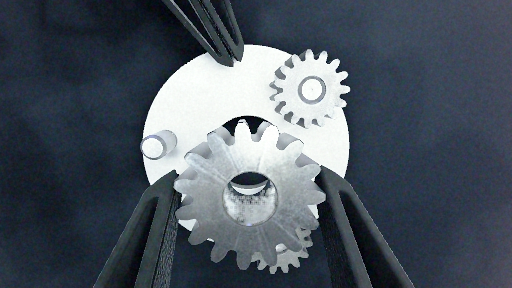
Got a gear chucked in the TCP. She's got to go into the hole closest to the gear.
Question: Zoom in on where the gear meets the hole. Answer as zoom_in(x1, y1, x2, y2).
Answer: zoom_in(140, 40, 370, 270)
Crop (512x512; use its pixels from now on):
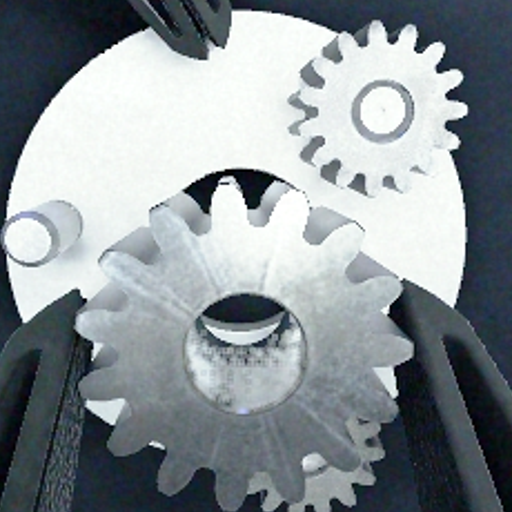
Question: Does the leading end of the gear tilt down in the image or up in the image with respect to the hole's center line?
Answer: down
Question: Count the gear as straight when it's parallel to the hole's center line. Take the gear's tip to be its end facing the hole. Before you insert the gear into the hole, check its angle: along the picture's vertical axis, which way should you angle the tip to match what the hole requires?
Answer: Up
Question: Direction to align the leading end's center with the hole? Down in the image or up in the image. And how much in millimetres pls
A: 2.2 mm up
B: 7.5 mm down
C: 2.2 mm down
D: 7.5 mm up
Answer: B
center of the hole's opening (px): (240, 252)
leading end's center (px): (241, 301)
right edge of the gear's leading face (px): (365, 299)
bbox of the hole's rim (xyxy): [156, 168, 324, 331]
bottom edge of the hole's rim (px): (240, 332)
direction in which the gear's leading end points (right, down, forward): [-0.04, -0.12, 0.99]
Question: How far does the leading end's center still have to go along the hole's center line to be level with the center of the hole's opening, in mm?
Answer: Unclear when looking along the axis: roughly 62 to 79 mm. A look from the side would settle it.
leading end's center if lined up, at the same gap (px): (247, 343)
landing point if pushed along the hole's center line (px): (237, 227)
